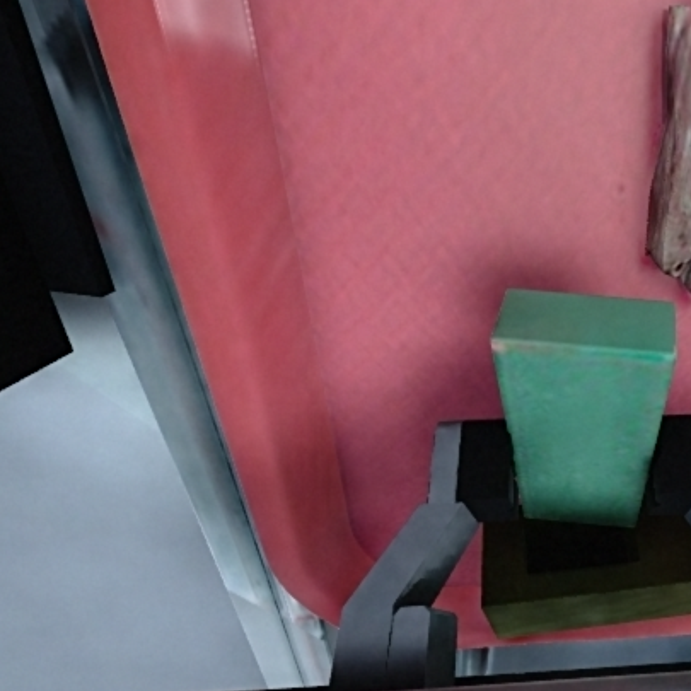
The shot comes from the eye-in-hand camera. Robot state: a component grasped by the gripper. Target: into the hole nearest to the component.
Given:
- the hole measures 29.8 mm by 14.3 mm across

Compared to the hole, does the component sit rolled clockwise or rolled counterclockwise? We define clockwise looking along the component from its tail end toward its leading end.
clockwise
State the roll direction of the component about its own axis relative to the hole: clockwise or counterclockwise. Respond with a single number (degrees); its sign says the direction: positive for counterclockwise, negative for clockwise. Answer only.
-12
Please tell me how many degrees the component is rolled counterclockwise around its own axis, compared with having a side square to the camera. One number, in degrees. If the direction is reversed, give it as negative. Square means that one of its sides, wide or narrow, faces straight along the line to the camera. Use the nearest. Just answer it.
-4
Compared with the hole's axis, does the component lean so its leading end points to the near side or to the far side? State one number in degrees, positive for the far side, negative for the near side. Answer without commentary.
-1
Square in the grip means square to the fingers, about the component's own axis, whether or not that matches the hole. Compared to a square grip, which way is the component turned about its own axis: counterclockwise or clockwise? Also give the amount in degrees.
8 degrees clockwise
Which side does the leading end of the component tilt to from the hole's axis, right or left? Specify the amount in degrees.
1 degree right
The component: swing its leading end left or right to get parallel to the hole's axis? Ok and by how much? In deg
1 degree left
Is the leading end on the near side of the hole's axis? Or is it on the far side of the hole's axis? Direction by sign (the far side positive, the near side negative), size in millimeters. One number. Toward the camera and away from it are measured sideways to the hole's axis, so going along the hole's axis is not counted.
8.4
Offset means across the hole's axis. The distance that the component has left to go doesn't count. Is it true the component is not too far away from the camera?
No
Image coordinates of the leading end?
x=582, y=500
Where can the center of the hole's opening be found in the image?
x=580, y=540
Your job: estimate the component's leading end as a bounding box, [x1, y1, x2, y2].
[523, 474, 637, 529]
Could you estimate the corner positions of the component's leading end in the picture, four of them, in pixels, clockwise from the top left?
x=532, y=474, x=637, y=483, x=635, y=529, x=523, y=518
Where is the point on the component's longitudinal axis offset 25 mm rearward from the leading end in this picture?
x=583, y=448
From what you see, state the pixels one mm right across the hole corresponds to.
3.8
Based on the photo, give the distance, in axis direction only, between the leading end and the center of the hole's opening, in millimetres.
6.6
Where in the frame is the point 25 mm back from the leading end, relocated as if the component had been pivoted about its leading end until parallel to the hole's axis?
x=586, y=450
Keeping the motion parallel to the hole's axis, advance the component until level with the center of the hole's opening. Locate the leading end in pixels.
x=581, y=511
